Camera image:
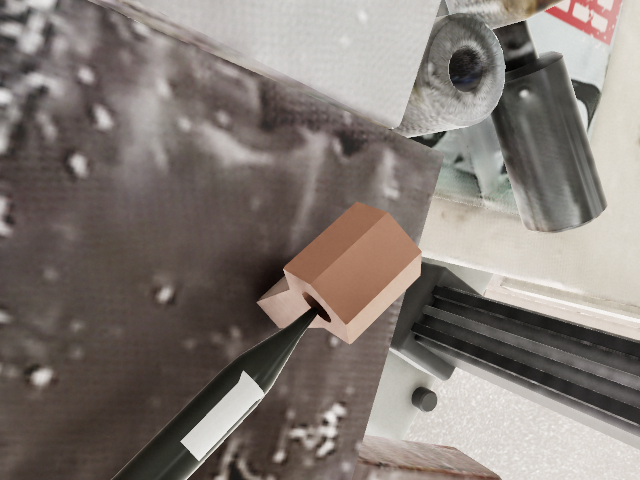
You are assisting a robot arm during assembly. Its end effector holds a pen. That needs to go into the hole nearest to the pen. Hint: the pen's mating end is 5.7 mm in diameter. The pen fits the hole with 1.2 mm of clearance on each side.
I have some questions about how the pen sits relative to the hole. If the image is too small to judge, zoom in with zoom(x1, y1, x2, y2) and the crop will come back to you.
zoom(170, 260, 340, 430)
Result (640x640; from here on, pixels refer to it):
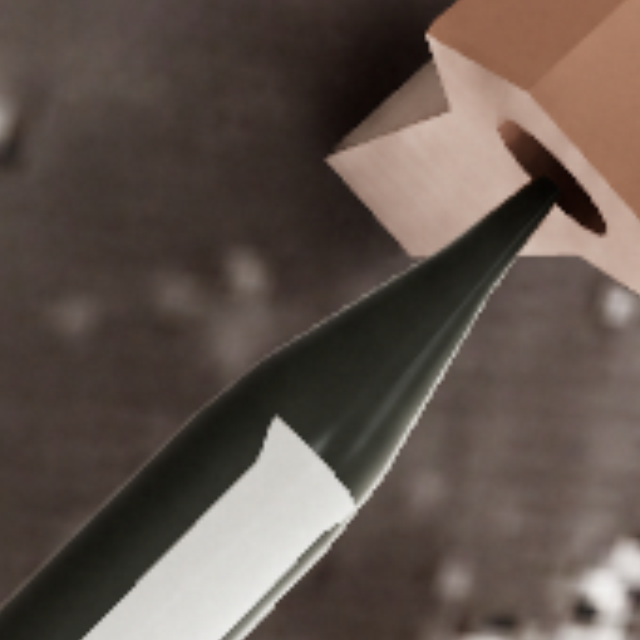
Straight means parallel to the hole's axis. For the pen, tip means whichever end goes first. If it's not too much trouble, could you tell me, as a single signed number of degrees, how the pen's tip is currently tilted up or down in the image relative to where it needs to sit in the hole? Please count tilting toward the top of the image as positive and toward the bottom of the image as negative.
+2°
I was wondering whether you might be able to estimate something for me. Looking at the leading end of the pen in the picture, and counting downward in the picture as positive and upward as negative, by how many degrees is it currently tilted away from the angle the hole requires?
-2°
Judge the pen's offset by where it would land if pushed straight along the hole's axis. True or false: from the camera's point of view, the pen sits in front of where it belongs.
True
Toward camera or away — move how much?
2 mm away from the camera.
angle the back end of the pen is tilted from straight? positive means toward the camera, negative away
+5°
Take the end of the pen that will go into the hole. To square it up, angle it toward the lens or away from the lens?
Toward the lens
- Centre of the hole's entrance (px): (550, 176)
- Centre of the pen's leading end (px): (549, 185)
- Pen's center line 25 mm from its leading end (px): (181, 561)
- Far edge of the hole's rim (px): (538, 188)
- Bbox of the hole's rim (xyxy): [495, 117, 607, 235]
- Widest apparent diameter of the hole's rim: 162 px
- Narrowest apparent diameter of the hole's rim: 34 px
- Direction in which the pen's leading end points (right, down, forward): [0.67, -0.64, 0.37]
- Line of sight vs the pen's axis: 73°
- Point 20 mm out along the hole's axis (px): (254, 457)
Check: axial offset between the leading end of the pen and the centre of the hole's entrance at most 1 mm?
Yes
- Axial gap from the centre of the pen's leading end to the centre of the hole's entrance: 1 mm
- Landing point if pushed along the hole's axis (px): (560, 175)
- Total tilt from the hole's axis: 5°
